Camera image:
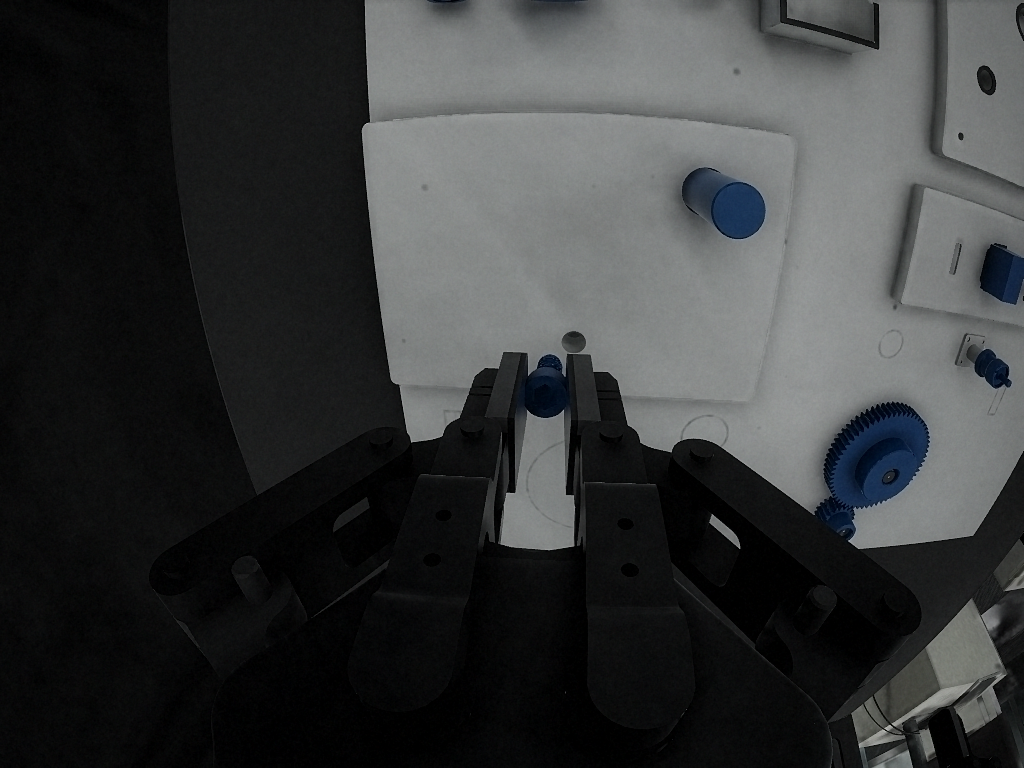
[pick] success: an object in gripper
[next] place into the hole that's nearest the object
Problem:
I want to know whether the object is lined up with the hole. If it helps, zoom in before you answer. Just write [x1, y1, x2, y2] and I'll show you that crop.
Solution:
[490, 270, 660, 440]
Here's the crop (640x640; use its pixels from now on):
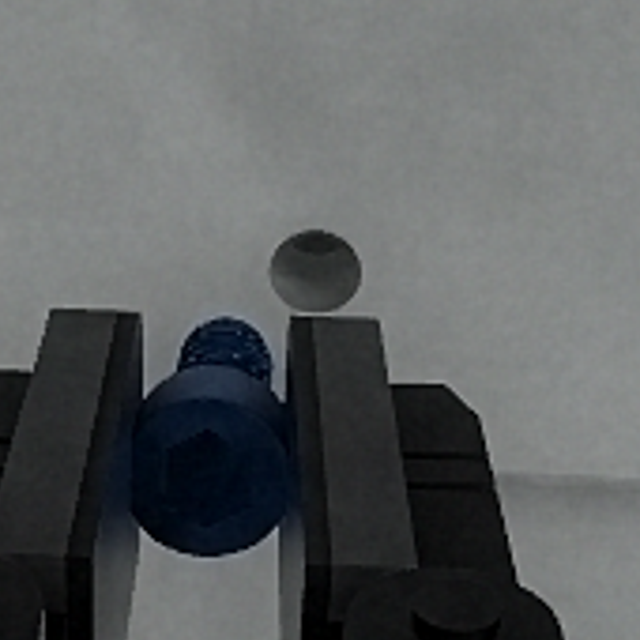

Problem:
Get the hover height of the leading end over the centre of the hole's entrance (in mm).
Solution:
24 mm

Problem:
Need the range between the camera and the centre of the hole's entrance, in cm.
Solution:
18.2 cm

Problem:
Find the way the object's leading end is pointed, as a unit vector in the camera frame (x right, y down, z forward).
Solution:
[0.12, -0.34, 0.93]

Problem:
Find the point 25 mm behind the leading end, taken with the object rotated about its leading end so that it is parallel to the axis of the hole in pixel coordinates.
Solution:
(205, 518)

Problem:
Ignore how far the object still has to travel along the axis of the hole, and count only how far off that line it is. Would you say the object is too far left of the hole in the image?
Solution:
Yes

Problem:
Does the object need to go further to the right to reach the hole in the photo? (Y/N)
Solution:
Y

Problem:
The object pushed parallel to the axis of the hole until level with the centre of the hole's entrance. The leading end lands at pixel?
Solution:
(241, 246)

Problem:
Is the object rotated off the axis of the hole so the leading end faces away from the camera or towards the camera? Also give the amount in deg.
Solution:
away, 10°

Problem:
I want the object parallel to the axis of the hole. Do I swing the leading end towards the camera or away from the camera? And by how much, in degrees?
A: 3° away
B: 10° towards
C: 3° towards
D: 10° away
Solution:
B

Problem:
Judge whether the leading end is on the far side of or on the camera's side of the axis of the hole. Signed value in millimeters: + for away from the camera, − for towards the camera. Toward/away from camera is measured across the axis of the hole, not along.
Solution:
-2

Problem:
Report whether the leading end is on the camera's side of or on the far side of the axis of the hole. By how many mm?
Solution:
camera's side, 2 mm

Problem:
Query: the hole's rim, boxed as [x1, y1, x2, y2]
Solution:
[270, 232, 359, 313]

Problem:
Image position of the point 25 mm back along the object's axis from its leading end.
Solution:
(209, 464)

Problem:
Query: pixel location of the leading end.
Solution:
(226, 362)

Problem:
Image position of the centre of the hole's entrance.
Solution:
(315, 273)
